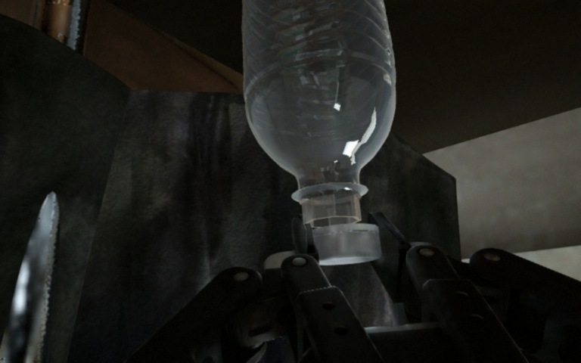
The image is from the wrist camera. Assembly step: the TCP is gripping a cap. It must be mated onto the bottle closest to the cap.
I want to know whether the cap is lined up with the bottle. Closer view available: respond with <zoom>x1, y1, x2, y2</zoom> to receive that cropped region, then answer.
<zoom>310, 180, 430, 300</zoom>
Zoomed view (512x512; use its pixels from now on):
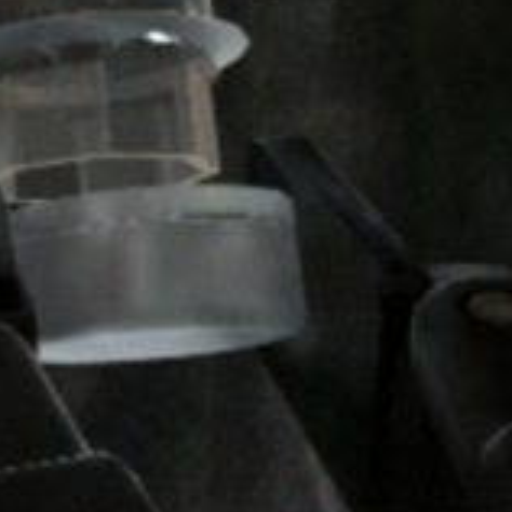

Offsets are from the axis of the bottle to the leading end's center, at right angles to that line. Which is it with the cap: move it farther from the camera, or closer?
Move it closer to the camera, 3 mm.

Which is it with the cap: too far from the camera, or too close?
Too far from the camera, 3 mm.
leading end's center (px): (137, 215)
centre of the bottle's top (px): (96, 180)
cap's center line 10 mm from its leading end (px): (149, 322)
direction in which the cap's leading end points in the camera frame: [-0.07, -0.95, 0.31]
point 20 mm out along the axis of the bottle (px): (118, 397)
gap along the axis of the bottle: 0.3 cm
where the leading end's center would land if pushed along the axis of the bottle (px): (133, 182)
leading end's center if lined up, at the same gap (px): (99, 214)
